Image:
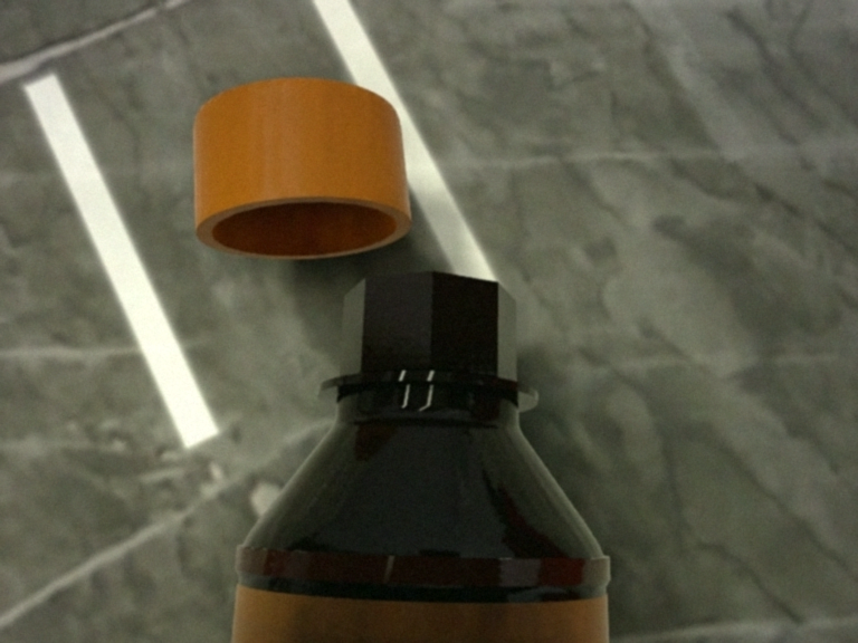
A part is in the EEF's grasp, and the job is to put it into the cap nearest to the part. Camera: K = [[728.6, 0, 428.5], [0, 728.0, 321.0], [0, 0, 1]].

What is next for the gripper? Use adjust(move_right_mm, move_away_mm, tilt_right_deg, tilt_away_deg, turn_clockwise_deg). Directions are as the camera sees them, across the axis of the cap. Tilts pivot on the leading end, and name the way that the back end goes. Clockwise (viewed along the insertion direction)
adjust(-15.8, -0.8, 7, 6, 0)
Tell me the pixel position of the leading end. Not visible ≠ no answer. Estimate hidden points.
(430,297)
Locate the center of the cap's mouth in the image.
(306,232)
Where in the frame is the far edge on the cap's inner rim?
(314,255)
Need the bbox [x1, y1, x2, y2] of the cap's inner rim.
[210, 201, 395, 255]
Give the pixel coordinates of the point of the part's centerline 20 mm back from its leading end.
(425,447)
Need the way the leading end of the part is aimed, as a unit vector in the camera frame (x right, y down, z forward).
[0.03, -0.96, 0.27]
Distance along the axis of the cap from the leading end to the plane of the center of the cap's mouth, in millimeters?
10.0 mm
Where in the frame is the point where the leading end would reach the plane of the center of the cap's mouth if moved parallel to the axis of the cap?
(423,225)
